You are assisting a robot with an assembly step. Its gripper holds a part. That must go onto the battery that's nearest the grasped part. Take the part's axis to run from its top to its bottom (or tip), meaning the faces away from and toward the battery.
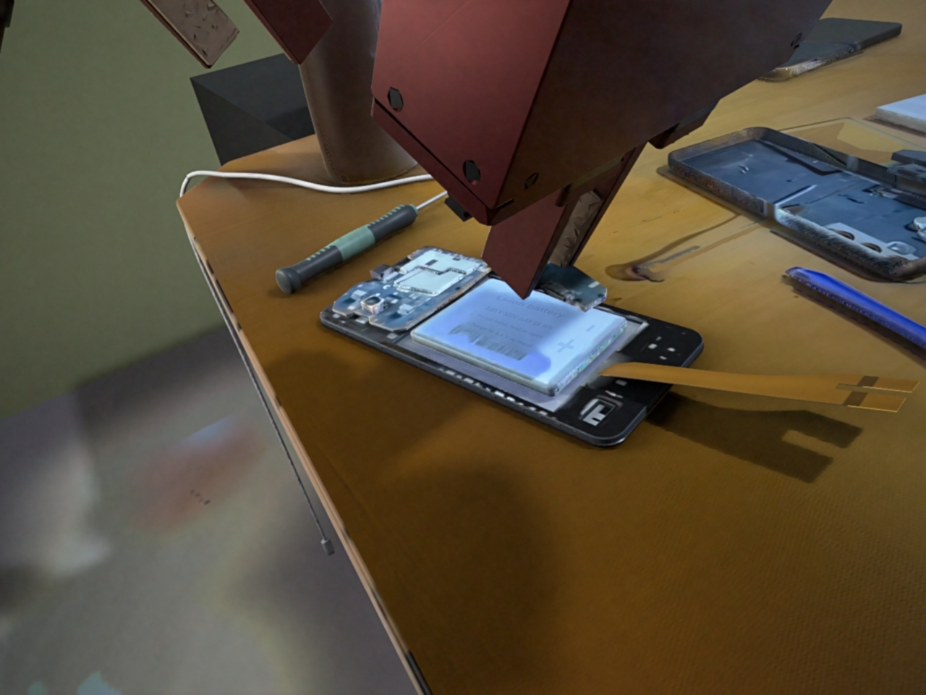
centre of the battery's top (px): (515, 325)
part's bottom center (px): (550, 280)
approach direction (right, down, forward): [0.14, 0.81, 0.57]
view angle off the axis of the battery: 56°
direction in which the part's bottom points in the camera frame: [0.12, 0.80, 0.58]
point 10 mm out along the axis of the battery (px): (512, 305)
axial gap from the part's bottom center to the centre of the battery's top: 29.4 mm
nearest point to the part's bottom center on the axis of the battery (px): (508, 263)
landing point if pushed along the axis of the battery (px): (555, 344)

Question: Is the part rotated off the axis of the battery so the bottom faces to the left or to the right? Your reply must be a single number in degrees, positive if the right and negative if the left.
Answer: -1

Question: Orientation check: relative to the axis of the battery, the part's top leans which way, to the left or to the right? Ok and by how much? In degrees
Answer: 1° right

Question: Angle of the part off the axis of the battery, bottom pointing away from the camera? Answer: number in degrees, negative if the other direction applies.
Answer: 1

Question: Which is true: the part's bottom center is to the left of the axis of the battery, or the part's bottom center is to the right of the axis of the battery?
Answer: right

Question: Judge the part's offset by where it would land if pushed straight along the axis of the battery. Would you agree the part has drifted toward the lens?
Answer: Yes

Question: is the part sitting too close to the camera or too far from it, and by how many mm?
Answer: too close to the camera, 16.6 mm
